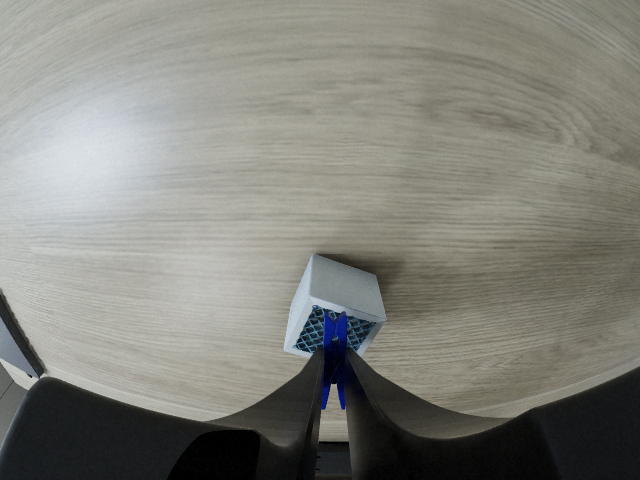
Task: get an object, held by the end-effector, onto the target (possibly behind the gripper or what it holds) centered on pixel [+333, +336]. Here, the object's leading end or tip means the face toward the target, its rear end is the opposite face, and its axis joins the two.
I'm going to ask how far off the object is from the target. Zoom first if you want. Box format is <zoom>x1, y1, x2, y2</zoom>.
<zoom>240, 240, 410, 410</zoom>
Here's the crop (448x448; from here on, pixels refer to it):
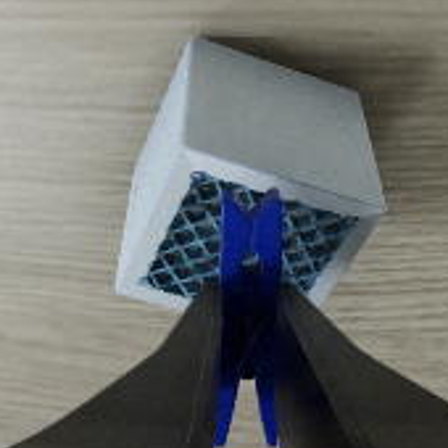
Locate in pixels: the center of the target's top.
[245, 254]
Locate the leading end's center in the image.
[246, 313]
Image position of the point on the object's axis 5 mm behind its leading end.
[246, 325]
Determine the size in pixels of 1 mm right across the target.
5.5
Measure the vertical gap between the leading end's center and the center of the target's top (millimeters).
14.7
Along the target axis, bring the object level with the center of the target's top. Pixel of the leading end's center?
[245, 253]
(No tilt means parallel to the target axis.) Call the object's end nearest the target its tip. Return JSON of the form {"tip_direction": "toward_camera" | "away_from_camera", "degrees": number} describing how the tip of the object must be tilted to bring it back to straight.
{"tip_direction": "toward_camera", "degrees": 25}
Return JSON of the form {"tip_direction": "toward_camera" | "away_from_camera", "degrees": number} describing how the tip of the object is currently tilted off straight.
{"tip_direction": "away_from_camera", "degrees": 25}
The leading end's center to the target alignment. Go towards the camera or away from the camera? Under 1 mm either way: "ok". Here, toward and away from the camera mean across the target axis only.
ok
